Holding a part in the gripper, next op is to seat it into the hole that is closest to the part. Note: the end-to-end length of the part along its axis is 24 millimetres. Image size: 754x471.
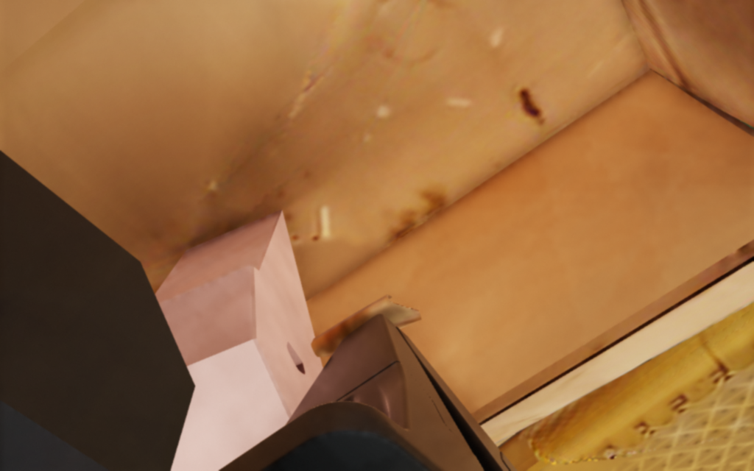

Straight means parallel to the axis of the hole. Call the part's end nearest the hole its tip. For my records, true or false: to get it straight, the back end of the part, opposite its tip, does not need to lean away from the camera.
False

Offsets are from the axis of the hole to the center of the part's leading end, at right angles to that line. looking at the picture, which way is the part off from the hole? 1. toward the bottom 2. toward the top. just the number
2
